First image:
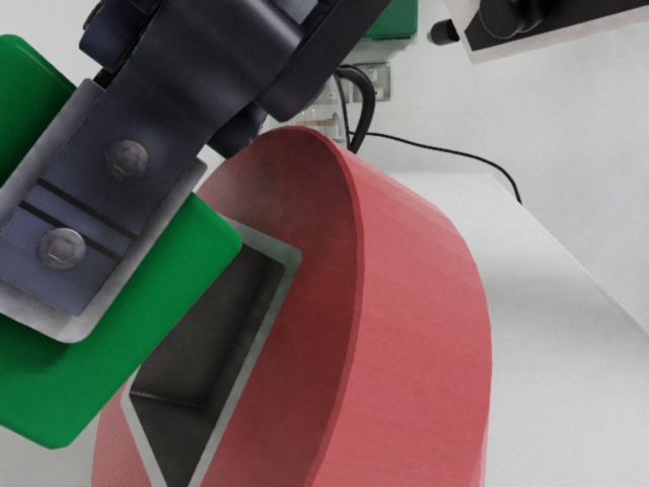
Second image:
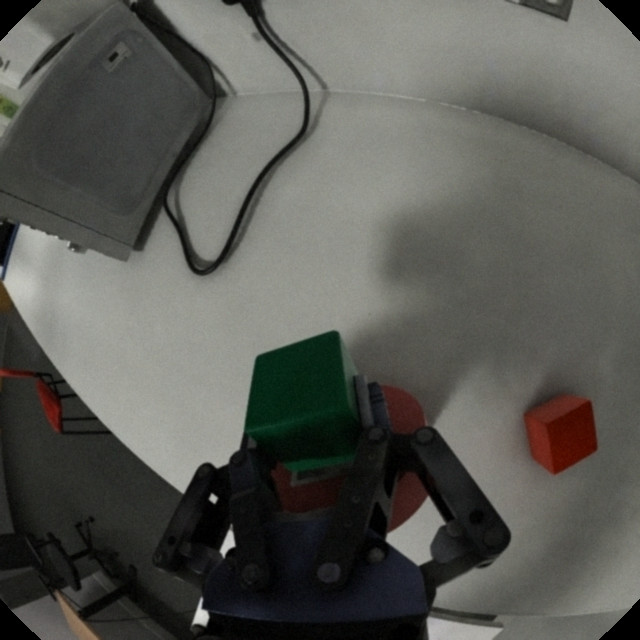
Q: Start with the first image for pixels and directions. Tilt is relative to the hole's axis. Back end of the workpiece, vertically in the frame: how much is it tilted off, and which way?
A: 18°, up
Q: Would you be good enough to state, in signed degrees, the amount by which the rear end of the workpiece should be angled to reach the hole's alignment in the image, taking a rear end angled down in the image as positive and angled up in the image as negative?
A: +18°
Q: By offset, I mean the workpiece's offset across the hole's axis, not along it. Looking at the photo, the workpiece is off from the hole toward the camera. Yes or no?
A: No
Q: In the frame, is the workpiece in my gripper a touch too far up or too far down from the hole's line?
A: up
